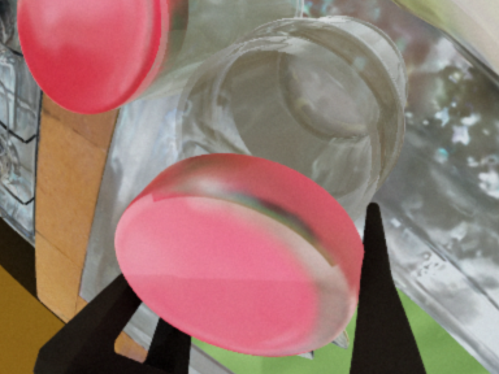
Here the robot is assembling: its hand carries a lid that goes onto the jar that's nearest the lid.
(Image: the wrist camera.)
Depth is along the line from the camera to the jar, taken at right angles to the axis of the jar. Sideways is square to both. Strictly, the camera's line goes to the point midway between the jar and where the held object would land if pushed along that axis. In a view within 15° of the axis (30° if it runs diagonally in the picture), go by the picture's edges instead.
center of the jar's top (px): [267, 152]
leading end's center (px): [244, 252]
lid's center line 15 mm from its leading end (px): [227, 288]
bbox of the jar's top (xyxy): [174, 40, 380, 245]
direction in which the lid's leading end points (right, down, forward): [0.38, -0.69, 0.62]
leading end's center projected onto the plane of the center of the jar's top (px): [261, 229]
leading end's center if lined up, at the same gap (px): [249, 170]
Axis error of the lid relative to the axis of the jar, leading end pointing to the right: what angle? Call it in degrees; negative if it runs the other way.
-8
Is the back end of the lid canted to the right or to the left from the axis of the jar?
right
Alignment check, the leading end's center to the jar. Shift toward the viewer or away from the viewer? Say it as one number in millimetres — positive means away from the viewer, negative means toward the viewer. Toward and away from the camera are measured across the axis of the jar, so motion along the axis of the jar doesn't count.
-24.2
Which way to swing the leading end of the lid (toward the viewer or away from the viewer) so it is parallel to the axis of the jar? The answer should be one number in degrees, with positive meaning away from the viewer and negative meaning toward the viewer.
3
